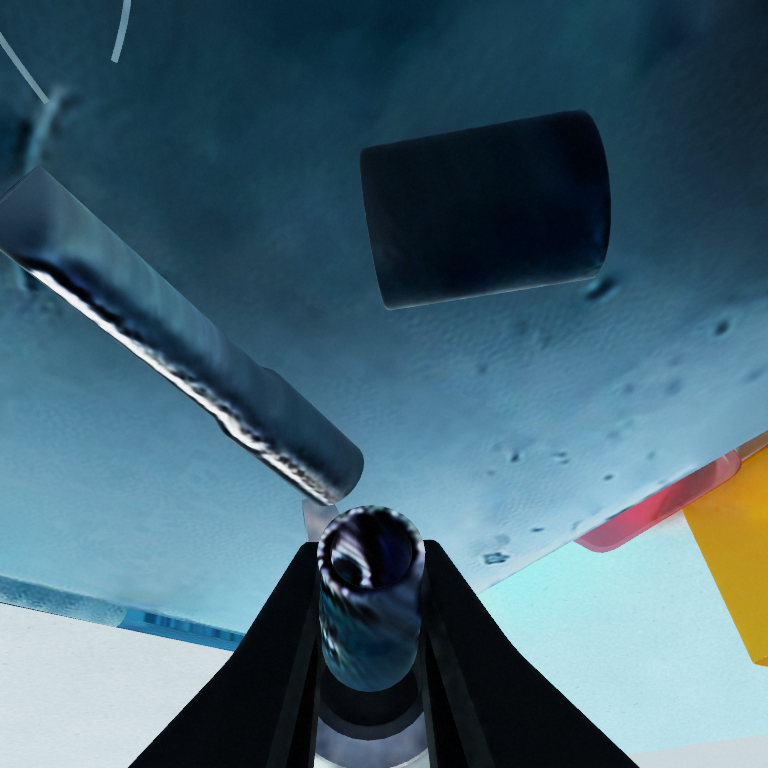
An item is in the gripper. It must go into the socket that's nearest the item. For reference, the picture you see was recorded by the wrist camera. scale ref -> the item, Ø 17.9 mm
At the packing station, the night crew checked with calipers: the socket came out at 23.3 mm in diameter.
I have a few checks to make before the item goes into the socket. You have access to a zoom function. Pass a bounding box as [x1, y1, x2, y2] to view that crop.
[190, 418, 540, 768]
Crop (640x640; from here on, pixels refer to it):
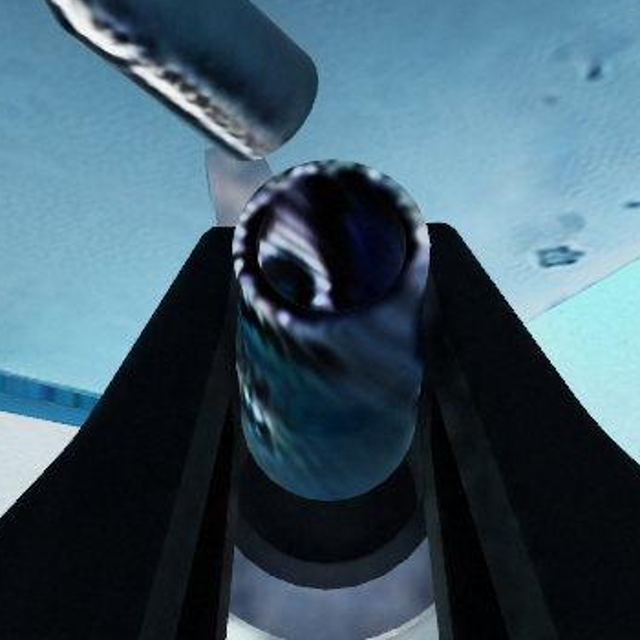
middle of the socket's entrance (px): (328, 451)
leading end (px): (329, 409)
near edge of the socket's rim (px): (323, 564)
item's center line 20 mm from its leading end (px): (330, 314)
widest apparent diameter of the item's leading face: 175 px
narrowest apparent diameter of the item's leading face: 172 px
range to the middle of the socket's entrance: 13.9 cm
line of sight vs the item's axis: 23.4 degrees
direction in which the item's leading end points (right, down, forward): [-0.02, 0.73, 0.68]
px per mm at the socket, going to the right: 8.6
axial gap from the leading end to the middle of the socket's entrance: 0.0177 m
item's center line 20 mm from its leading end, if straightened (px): (333, 319)
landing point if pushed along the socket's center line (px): (326, 472)
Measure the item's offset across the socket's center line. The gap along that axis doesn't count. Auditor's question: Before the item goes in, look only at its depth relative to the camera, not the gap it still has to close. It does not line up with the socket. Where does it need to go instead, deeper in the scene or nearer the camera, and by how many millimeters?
Deeper in the scene, 2.3 mm
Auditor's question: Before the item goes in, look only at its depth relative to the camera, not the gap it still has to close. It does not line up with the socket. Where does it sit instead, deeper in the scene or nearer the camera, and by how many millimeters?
Nearer the camera, 2.3 mm
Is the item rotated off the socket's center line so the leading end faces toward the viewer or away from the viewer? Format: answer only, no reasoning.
toward
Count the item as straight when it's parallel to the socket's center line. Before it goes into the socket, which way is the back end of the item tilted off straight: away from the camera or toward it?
The back end is tilted 1.5° away from the camera.
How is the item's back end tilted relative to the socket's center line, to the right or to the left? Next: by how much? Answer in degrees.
0.8 degrees left
